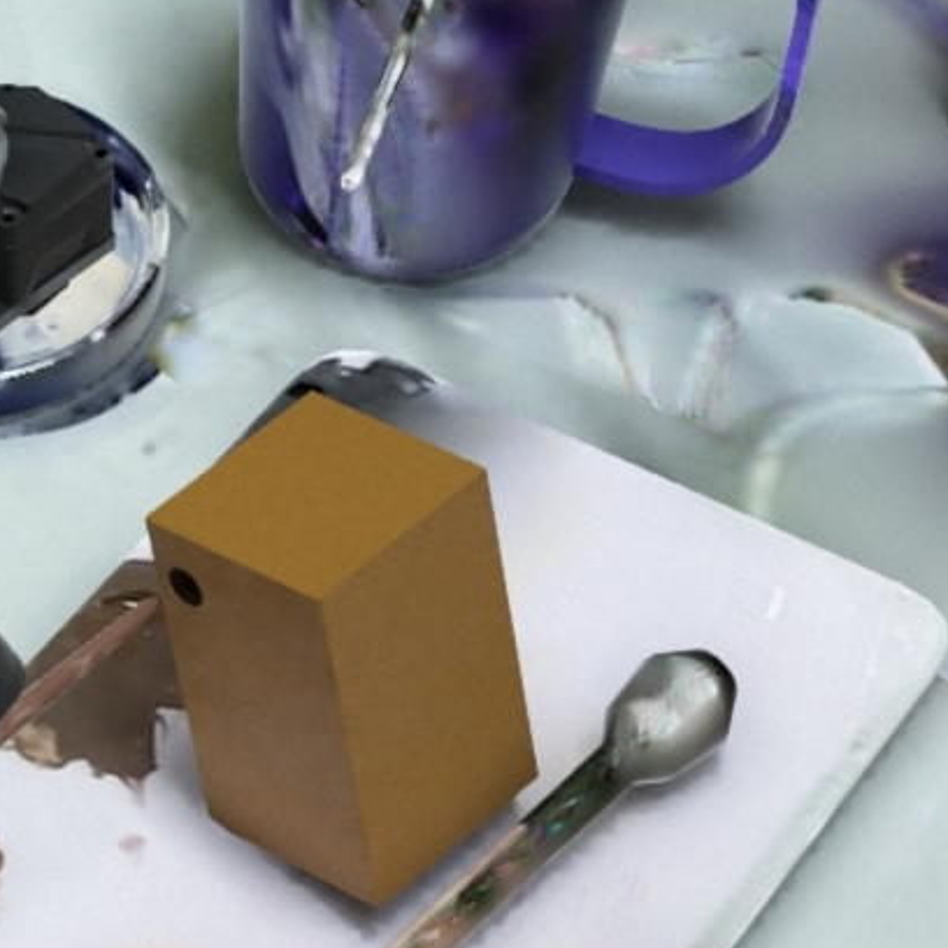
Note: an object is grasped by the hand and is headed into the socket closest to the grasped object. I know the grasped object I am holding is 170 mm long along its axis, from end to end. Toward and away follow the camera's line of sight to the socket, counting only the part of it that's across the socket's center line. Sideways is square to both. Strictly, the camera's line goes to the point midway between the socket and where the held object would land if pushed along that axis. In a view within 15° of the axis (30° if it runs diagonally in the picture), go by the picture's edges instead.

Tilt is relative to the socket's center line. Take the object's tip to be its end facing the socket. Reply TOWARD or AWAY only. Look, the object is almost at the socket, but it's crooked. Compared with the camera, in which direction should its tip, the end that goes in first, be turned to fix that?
AWAY
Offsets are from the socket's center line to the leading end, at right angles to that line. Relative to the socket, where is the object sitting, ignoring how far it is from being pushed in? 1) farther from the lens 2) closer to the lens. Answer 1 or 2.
1
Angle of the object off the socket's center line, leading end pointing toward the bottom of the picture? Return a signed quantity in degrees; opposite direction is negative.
-2
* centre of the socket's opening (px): [185, 587]
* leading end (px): [156, 600]
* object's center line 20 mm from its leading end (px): [79, 664]
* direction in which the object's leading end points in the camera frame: [0.68, -0.57, 0.47]
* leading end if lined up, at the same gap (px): [171, 598]
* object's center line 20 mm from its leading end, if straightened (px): [78, 659]
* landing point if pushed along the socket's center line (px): [170, 589]
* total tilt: 3°
